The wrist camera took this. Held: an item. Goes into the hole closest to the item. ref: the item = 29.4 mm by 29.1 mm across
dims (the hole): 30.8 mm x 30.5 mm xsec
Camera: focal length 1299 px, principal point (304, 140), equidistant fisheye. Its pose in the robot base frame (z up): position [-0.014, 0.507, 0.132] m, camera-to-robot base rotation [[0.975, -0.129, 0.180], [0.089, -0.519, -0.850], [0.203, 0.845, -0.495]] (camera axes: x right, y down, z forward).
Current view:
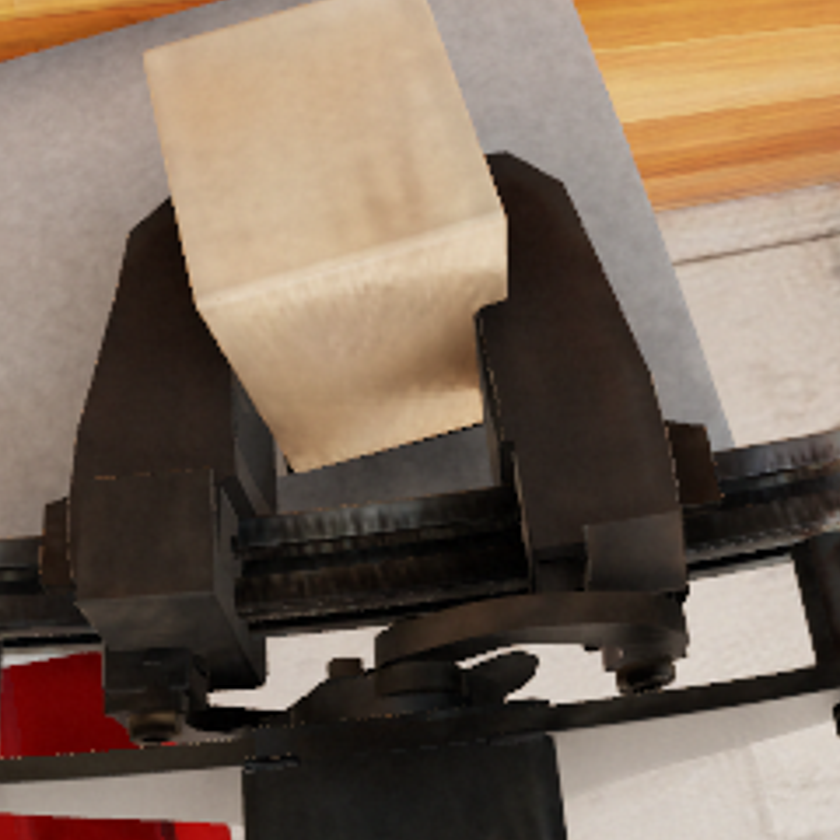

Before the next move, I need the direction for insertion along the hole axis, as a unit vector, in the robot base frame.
[0.25, -0.97, 0.00]
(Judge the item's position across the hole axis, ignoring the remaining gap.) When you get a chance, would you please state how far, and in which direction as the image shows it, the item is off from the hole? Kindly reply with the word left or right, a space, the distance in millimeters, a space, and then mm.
right 2 mm
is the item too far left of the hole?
no
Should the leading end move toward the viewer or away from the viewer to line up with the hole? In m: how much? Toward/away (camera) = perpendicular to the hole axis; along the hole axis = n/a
Away, 0.002 m
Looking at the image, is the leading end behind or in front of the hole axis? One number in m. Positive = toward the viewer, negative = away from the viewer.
0.002
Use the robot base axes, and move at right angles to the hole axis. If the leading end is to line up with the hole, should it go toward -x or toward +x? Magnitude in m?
-x, 0.002 m
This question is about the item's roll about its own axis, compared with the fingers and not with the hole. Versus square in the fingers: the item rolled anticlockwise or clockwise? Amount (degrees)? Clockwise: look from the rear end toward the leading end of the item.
Anticlockwise, 9°
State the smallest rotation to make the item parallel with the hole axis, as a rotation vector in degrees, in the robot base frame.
[1, 0, 1]
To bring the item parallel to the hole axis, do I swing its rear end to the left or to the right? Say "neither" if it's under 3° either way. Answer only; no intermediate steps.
neither
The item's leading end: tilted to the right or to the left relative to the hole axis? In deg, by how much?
Left, 1°
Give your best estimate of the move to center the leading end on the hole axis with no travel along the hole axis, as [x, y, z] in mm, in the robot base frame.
[-1.9, -0.5, -1.6]
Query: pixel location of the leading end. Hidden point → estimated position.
(373, 347)
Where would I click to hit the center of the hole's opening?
(360, 347)
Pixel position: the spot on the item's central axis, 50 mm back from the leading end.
(327, 181)
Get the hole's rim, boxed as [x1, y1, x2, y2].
[234, 222, 495, 478]
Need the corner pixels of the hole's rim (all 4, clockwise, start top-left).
(234, 276), (438, 222), (495, 421), (276, 478)
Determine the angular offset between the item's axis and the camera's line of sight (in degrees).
21°
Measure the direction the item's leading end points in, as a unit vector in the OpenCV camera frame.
[0.14, 0.48, 0.86]
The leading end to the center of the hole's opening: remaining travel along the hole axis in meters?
0.003 m
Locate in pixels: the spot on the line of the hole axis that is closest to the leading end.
(357, 340)
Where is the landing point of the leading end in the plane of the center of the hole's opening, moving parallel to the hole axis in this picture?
(376, 354)
